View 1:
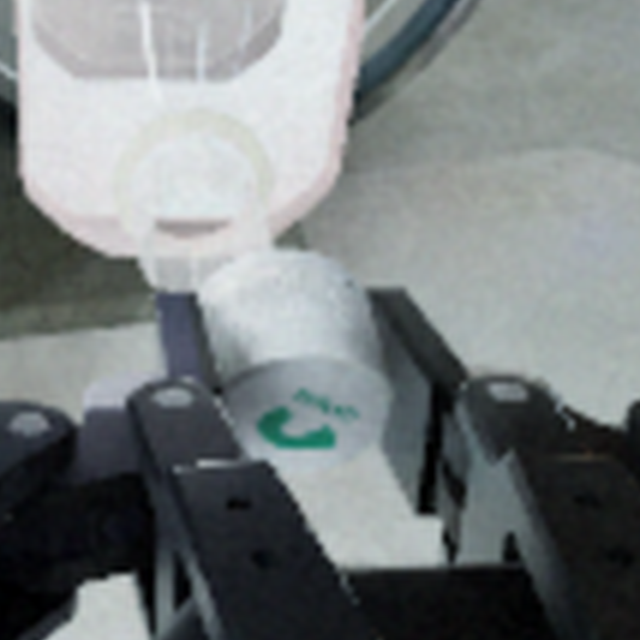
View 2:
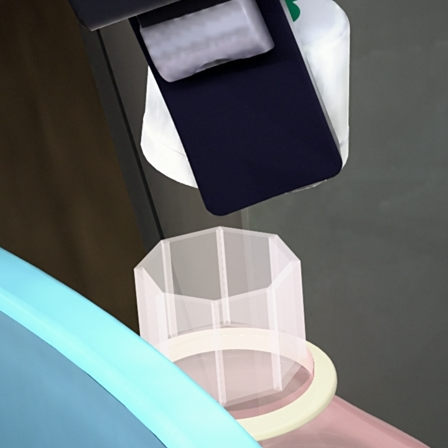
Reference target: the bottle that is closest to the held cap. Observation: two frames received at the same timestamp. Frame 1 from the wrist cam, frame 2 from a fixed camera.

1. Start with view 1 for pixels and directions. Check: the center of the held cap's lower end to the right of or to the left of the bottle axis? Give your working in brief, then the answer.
Leading end at (274, 315), bottle at (203, 246)
Gap along the axis ≈ 13.1 mm
Pushed straight on, it lands at (263, 270)
Its miss has a component of 54.5 px right
Scale that way ≈ 5.53 px/mm
Offset = 54.5 / 5.53 = 9.9 mm
=> right
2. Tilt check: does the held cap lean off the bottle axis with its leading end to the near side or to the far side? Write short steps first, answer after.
Leading end at (274, 315)
20 mm back along its center line: (291, 404)
If it were straight, that would be at (292, 395)
The difference has a component of 9.9 px to the far side
At about 4.58 px/mm, that's 9.9 / 4.58 = 2.2 mm
Its tail end leans asin(2.2 / 20) = 6° that way, so its leading end points to the near side
=> near side
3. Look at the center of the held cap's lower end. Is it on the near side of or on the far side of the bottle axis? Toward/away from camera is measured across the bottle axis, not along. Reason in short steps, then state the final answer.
View 1: leading end at (274, 315), bottle at (203, 246)
View 2: leading end at (244, 152), bottle at (217, 264)
Let g be the gap along the axis, d the offset away from view 1's camera, and s the offset to the right in view 1
s ≈ 9.8 mm
In view 1 it looks 13.6 mm out along the axis: 0.58 g + 0.82 d - 0.04 s = 13.6
In view 2 it looks 16.8 mm out along the axis: 0.88 g + 0.1 d + 0.46 s = 16.8
Solving: g = 13.1 mm, d = 7.8 mm
=> far side
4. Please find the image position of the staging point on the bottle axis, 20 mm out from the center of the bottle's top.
(214, 316)
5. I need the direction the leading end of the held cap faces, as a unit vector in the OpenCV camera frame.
[0.00, -0.67, 0.74]
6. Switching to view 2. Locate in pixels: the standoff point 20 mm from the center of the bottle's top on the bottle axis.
(206, 147)
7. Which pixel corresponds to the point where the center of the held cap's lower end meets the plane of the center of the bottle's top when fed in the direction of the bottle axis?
(250, 227)
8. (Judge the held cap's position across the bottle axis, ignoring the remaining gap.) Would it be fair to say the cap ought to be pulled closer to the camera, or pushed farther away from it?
pulled
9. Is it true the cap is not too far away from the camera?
No
